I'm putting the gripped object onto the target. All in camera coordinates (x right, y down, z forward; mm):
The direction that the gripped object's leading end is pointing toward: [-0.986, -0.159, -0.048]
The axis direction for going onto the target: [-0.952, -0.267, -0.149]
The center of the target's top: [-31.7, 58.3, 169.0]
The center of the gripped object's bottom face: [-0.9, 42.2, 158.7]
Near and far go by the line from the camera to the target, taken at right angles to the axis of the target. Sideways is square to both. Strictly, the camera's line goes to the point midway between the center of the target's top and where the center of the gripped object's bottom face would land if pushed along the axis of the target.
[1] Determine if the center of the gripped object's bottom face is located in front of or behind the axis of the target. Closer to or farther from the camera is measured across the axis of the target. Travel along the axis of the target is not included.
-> in front
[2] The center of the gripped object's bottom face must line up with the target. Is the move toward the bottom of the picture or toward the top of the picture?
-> down
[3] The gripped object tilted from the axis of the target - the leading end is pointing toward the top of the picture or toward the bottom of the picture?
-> down
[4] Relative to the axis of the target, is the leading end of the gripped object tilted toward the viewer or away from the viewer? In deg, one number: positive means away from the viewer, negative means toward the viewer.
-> 8
